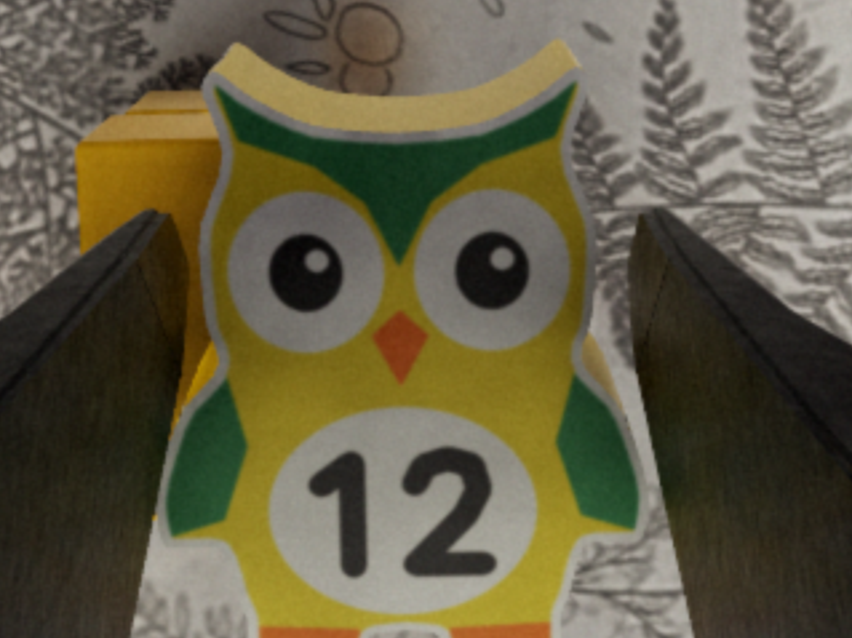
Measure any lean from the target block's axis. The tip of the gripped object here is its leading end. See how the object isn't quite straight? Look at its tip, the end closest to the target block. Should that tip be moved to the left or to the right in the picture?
Left

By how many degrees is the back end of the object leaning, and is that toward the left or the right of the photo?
3°, toward the left.

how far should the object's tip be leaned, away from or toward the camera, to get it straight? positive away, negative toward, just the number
+5°

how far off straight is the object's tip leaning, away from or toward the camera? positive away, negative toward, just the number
-5°

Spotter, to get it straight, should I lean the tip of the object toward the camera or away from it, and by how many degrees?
Away from the camera, 5°

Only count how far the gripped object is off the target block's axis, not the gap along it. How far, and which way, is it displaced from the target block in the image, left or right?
26 mm right

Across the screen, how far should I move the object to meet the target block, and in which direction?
26 mm to the left

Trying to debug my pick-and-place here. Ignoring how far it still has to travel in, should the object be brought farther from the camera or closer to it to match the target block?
Farther

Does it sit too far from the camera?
No.

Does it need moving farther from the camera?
Yes.
